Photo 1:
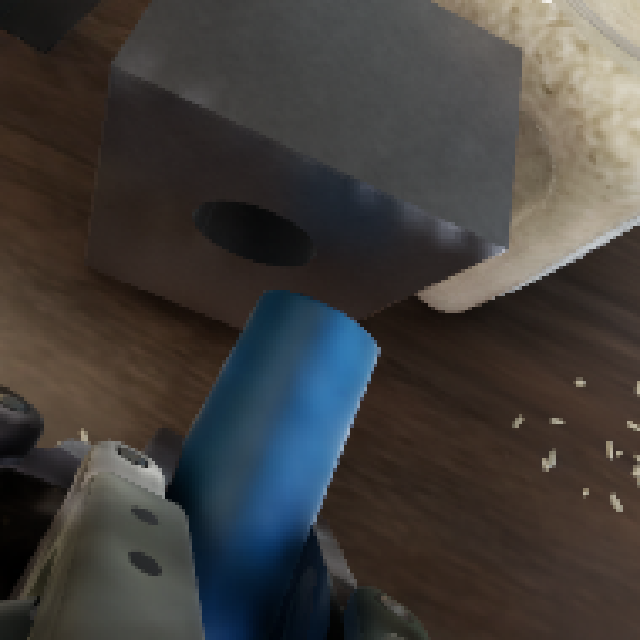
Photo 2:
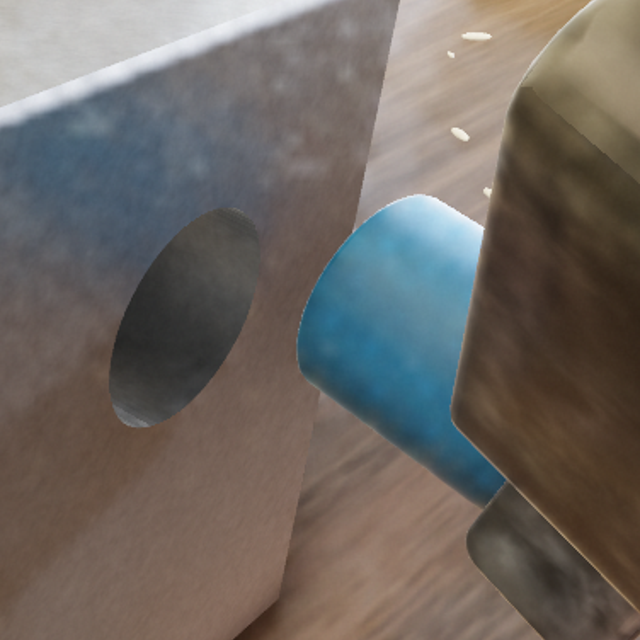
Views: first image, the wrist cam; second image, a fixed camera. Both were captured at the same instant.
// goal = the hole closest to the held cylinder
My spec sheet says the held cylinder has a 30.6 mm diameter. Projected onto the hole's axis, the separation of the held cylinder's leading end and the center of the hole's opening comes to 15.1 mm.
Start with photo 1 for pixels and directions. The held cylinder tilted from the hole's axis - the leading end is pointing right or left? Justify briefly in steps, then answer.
Leading end at (319, 323)
50 mm back along its center line: (211, 555)
If it were straight, that would be at (252, 575)
The difference has a component of 44.3 px left
At about 5.29 px/mm, that's 44.3 / 5.29 = 8.4 mm
Its back end leans asin(8.4 / 50) = 10° that way, so its leading end points right
So: right
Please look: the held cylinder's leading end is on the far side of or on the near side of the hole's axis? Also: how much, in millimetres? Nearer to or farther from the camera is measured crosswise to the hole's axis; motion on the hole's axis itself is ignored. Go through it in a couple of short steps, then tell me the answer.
Photo 1: leading end at (319, 323), hole at (253, 236)
Photo 2: leading end at (370, 290), hole at (188, 319)
Let g be the gap along the axis, d the offset away from photo 1's camera, and s the offset to the right in photo 1
s ≈ 21.5 mm
In photo 1 it looks 14.0 mm out along the axis: 0.91 g + 0.41 d - 0.03 s = 14.0
In photo 2 it looks -15.3 mm across the axis (down is positive): 0.62 d - 0.78 s = -15.3
Solving: g = 15.0 mm, d = 2.4 mm
So: far side, 2.4 mm
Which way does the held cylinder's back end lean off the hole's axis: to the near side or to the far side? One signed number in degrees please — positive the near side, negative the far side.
-1
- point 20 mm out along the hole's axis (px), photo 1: (226, 311)
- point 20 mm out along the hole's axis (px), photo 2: (311, 384)
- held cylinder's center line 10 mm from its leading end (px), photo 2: (425, 327)
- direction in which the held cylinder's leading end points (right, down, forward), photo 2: [-0.68, -0.52, 0.52]
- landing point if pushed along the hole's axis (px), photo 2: (282, 248)
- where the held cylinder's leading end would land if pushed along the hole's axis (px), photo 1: (334, 266)
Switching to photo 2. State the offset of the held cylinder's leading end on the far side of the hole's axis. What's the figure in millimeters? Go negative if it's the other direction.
15.9
